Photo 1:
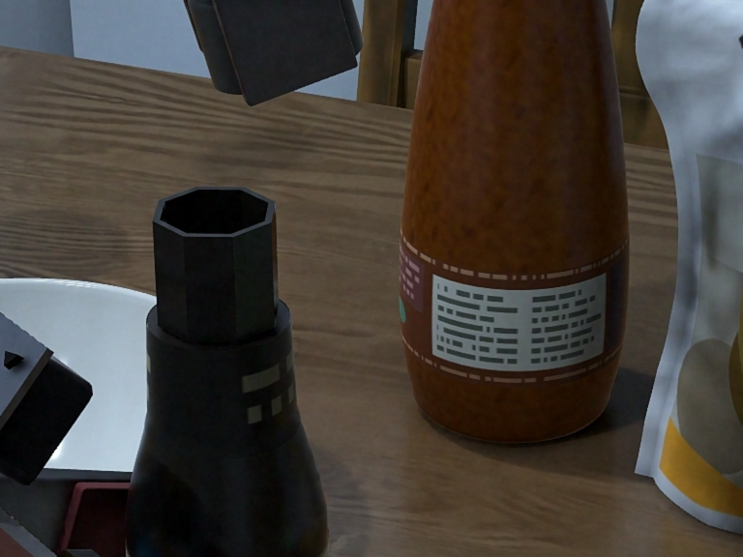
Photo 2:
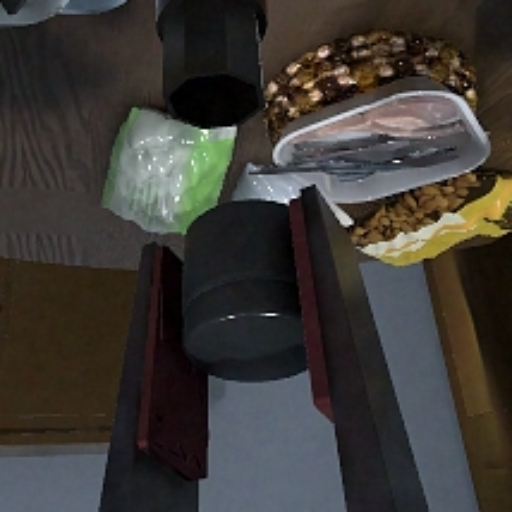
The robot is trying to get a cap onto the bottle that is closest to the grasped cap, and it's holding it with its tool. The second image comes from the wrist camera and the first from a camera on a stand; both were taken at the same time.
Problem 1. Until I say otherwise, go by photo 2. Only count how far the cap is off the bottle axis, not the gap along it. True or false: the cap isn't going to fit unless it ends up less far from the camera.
True
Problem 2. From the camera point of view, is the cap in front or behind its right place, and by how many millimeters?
Behind, 14 mm
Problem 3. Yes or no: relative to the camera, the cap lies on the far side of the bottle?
Yes
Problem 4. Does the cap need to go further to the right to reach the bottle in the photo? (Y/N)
N
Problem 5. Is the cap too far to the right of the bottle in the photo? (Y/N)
Y
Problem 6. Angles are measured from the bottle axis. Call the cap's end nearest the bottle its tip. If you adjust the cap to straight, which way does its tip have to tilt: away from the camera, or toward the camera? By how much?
Toward the camera, 15 degrees
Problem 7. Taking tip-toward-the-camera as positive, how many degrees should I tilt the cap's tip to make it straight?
15 degrees
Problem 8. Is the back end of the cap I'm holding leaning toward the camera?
Yes.
